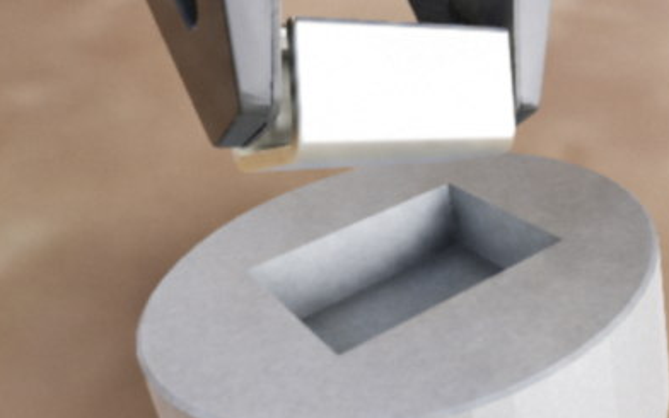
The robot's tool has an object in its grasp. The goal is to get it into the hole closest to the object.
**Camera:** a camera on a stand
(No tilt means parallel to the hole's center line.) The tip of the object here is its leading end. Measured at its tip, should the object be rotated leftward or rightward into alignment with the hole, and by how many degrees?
Rightward, 8°
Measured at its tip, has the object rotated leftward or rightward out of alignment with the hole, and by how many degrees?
Leftward, 8°
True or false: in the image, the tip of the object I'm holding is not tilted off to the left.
False
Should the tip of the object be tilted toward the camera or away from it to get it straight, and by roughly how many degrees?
Away from the camera, 24°
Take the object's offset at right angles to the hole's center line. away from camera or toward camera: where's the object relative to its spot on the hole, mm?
toward camera, 2.3 mm
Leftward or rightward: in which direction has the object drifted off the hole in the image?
Leftward
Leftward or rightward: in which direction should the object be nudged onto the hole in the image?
Rightward
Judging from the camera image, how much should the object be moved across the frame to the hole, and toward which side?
1.2 mm toward the right
